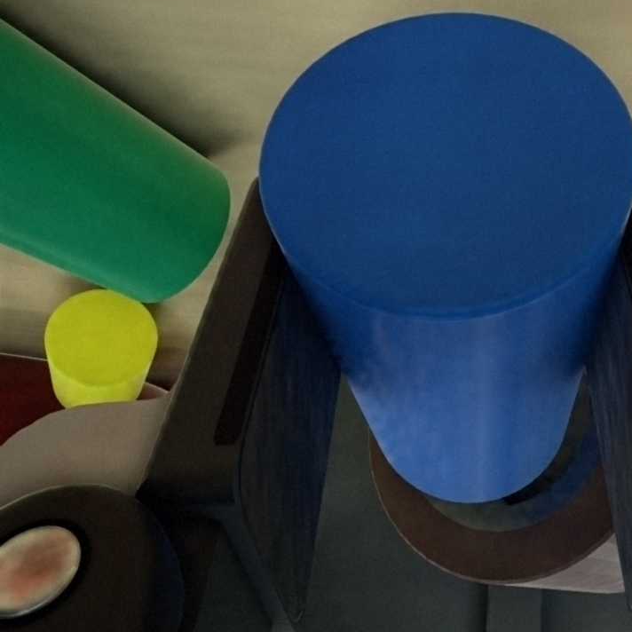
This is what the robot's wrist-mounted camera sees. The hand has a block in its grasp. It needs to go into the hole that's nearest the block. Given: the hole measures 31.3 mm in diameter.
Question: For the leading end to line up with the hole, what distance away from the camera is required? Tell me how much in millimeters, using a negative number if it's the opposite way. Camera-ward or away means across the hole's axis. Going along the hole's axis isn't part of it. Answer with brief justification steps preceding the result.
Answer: Leading end at (469, 405), hole at (499, 408)
Gap along the axis ≈ 11.1 mm
Pushed straight in, it lands at (503, 421)
Its miss has a component of 9.2 px toward the camera
Scale that way ≈ 5.3 px/mm
Offset = 9.2 / 5.3 = 1.7 mm
Final answer: 1.7
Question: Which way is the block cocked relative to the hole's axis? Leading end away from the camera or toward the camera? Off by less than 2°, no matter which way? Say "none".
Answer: away
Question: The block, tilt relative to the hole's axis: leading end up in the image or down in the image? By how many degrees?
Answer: down, 17°
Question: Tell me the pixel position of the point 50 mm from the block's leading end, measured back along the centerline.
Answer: (453, 219)
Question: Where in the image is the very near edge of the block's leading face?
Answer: (553, 459)
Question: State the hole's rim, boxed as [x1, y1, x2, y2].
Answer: [419, 319, 589, 506]
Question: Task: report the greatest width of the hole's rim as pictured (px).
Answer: 191 px
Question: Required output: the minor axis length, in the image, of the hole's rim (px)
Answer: 165 px
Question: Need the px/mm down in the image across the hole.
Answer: 6.1
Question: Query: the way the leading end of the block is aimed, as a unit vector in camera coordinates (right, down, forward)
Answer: [0.05, 0.45, 0.89]
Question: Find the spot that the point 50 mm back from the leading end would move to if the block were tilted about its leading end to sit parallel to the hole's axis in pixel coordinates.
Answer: (214, 284)
